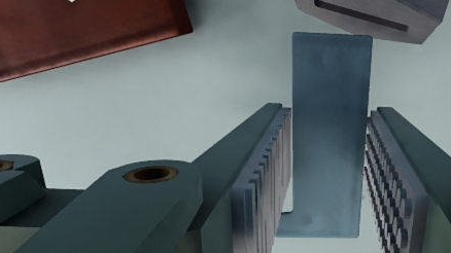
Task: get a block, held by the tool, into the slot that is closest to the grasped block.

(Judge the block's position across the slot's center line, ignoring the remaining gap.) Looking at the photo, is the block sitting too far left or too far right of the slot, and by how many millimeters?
Too far left, 6.4 mm

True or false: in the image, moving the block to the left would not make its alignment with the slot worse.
False

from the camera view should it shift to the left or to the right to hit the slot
to the right

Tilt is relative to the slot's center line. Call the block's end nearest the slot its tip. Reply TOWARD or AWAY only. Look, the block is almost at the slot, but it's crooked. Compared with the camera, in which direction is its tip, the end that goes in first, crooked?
TOWARD

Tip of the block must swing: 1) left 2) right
2

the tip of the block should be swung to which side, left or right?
right
